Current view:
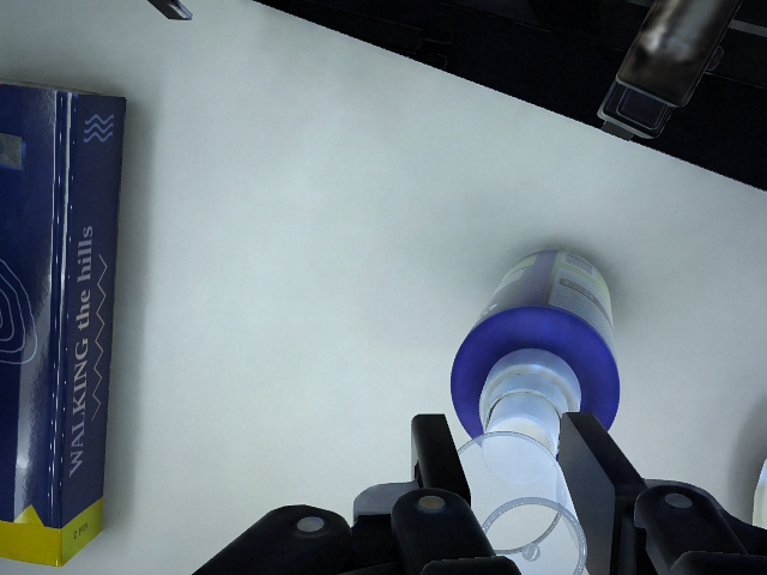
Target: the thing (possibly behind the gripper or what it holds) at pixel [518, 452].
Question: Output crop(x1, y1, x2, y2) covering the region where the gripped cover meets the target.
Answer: crop(400, 315, 660, 575)
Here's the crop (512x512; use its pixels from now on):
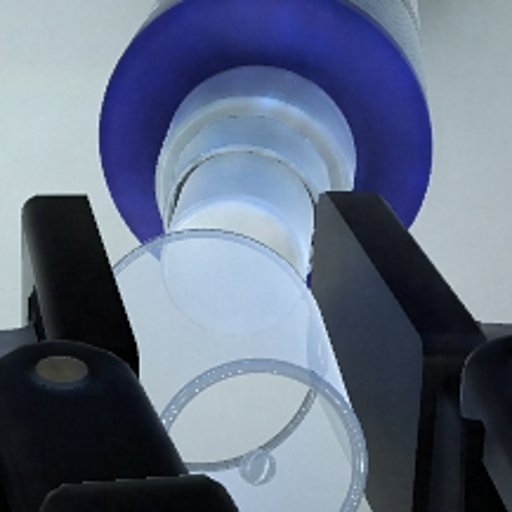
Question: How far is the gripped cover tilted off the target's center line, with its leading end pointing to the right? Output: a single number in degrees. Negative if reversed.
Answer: -13
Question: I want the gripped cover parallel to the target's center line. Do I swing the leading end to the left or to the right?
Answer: right
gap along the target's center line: 28 mm
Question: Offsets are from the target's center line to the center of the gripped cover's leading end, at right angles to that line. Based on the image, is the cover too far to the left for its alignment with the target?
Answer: Yes
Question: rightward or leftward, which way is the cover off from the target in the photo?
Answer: leftward
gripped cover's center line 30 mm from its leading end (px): [254, 461]
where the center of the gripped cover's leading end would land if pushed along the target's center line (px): [225, 252]
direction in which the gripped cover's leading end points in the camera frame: [-0.01, -0.07, 1.00]
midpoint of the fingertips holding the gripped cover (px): [194, 274]
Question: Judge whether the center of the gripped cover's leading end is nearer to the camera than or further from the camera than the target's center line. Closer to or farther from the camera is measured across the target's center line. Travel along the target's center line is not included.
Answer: nearer
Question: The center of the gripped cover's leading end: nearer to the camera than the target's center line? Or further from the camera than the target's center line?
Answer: nearer
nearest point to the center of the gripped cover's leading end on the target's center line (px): [208, 370]
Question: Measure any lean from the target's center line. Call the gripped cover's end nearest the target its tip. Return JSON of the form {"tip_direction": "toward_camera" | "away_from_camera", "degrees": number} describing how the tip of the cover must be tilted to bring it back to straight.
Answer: {"tip_direction": "toward_camera", "degrees": 9}
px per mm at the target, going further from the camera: 7.8
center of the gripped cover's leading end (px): [201, 349]
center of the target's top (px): [232, 271]
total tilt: 16°
